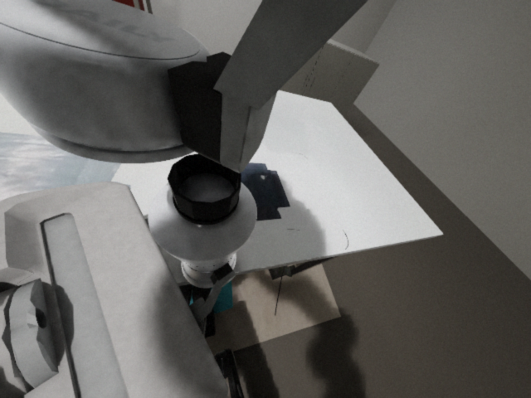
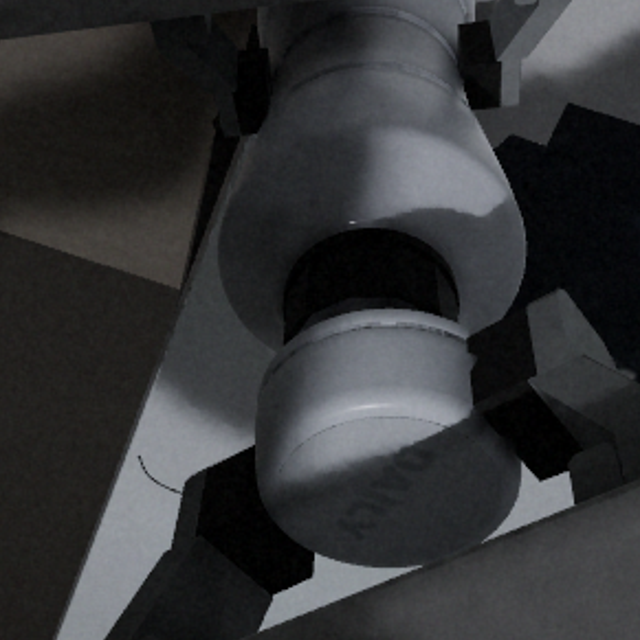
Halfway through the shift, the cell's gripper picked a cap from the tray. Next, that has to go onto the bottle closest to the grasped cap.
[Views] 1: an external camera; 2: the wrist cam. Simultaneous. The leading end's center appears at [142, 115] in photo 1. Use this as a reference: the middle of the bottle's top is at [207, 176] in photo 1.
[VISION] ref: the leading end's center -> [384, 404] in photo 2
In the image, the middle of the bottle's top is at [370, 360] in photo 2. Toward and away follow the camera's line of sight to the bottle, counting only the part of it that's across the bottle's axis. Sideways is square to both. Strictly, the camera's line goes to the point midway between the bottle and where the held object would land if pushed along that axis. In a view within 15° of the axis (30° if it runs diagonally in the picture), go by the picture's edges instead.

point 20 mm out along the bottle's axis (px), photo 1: [206, 142]
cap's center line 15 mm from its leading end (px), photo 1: [119, 47]
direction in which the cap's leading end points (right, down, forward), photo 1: [-0.28, 0.57, 0.78]
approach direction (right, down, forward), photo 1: [-0.27, 0.56, 0.78]
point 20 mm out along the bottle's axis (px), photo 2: [372, 434]
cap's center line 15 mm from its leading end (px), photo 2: [387, 476]
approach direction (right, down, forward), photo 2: [0.07, -0.66, 0.75]
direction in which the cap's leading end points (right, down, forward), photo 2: [0.07, -0.66, 0.75]
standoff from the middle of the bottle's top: 30.9 mm
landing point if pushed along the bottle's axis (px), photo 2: [381, 286]
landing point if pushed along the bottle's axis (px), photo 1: [166, 183]

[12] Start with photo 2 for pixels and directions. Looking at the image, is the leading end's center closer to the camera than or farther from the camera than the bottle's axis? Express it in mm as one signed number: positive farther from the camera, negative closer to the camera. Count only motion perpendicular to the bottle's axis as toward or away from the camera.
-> -17.8

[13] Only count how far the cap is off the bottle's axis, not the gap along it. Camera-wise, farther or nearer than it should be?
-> Nearer

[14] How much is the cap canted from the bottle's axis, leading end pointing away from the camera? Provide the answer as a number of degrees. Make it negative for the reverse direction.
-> 0

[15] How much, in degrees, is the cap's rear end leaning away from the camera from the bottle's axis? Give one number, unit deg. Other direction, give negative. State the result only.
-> 0
